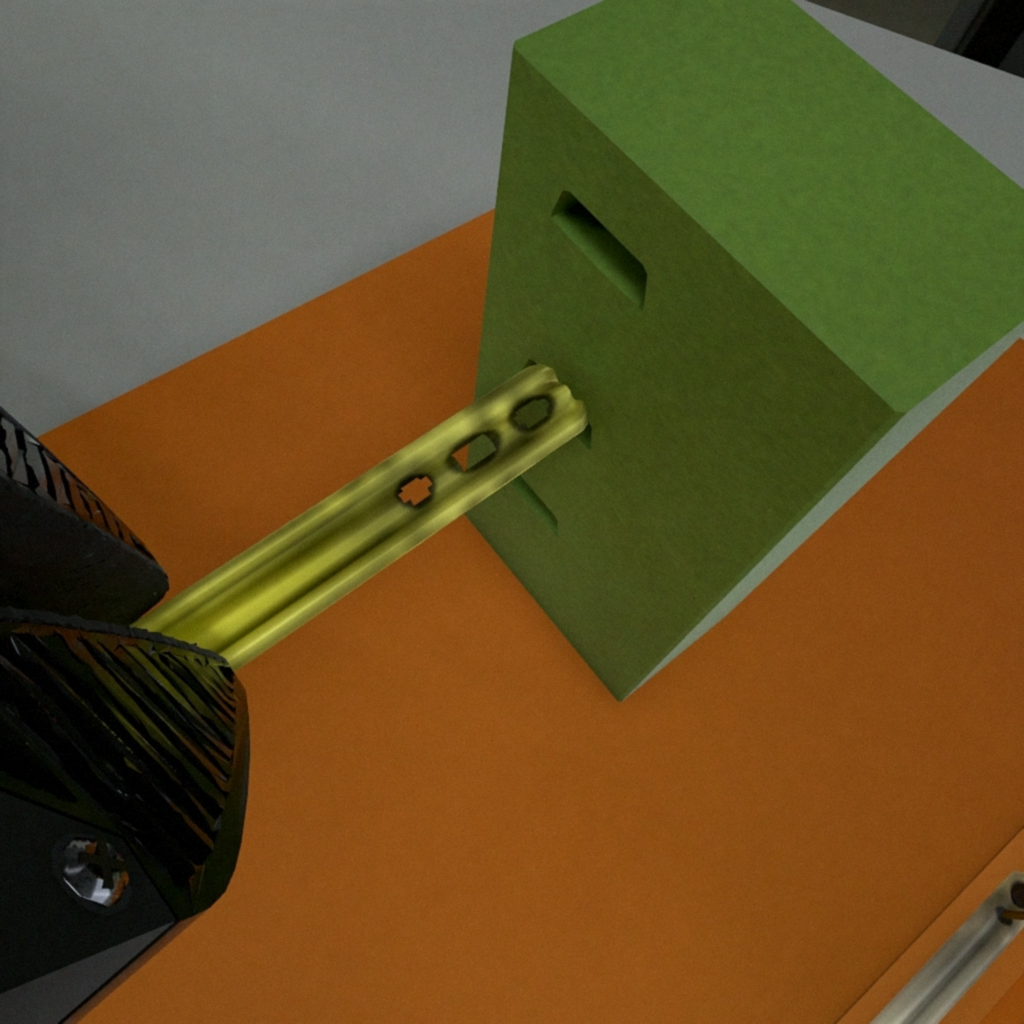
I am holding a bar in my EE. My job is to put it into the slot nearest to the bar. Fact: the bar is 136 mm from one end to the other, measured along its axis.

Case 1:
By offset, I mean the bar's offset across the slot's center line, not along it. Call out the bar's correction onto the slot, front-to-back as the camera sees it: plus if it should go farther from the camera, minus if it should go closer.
+11 mm

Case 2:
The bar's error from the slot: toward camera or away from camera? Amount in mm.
Toward camera, 11 mm.

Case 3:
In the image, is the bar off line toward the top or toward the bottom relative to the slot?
Toward the top

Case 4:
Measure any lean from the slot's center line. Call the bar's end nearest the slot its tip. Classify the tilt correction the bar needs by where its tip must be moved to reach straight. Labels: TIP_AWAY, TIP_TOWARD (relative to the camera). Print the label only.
TIP_AWAY

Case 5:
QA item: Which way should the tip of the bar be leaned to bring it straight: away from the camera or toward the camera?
The tip should be leaned 2° away from the camera.
